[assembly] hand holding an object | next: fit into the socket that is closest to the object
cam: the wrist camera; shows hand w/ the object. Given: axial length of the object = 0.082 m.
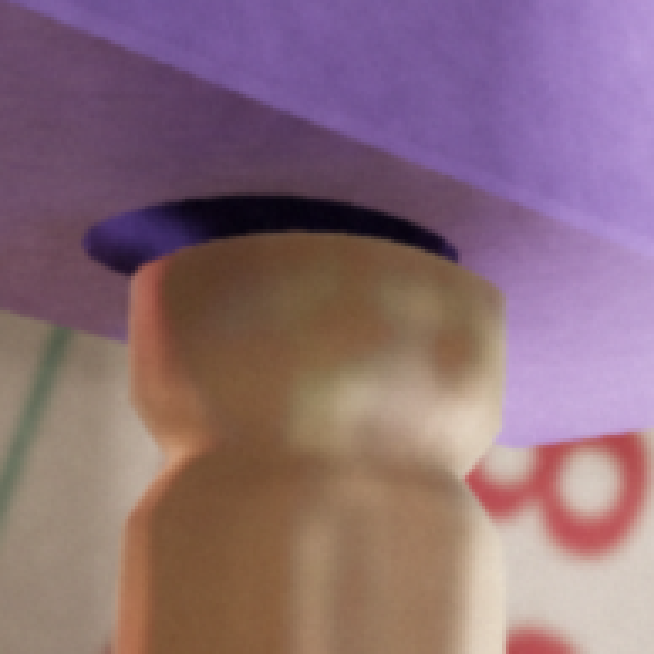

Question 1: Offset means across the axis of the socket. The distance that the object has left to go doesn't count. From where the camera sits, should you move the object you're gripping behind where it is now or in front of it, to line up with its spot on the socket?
Behind
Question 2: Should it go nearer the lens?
No
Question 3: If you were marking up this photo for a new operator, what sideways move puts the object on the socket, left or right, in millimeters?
Left, 2.0 mm
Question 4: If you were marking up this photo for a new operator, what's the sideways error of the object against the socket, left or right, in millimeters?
Right, 2.0 mm
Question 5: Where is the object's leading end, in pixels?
(321, 282)
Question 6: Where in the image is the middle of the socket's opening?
(271, 253)
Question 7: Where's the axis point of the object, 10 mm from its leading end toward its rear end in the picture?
(313, 538)
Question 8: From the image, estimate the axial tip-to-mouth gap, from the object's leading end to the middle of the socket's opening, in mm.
1.9 mm
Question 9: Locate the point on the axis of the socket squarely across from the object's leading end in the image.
(270, 299)
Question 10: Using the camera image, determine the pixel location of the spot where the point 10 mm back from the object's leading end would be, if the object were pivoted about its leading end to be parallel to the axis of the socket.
(319, 538)
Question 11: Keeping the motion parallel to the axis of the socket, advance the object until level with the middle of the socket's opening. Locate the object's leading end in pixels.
(321, 235)
